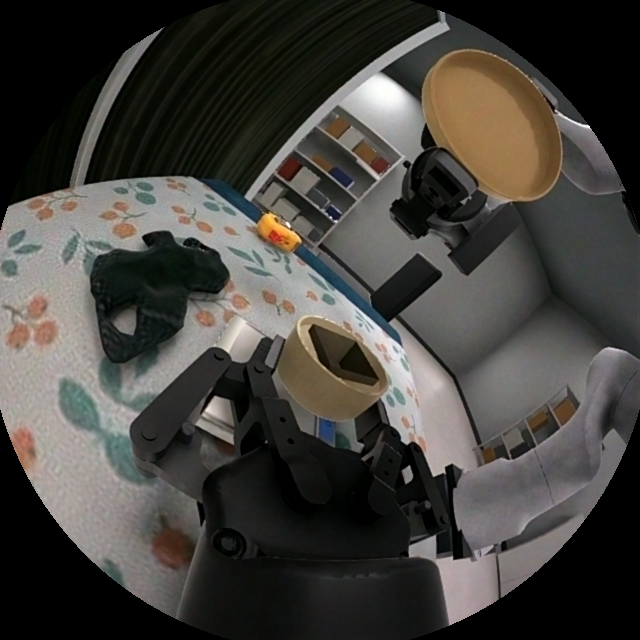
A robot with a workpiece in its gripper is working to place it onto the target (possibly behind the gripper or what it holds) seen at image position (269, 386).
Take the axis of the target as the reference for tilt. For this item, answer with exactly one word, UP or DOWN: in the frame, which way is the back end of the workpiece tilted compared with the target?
UP
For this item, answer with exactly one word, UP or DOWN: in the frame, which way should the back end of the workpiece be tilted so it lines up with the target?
DOWN
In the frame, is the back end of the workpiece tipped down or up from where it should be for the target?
up
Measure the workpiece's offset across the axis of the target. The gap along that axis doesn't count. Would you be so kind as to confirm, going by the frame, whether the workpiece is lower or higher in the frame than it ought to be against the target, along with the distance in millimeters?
Lower, 19 mm
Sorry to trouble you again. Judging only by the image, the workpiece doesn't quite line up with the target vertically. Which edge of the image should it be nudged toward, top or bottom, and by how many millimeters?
Top, 19 mm
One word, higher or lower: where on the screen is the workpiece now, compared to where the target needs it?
lower
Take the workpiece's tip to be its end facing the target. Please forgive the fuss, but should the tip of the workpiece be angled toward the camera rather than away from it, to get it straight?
No
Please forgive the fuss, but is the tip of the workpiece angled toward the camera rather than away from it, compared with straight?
Yes
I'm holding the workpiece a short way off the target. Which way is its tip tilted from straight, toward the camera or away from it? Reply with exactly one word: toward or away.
toward
